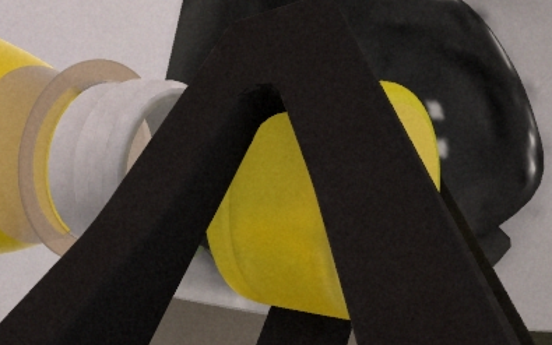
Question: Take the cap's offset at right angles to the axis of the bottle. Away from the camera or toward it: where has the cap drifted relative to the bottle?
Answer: Toward it
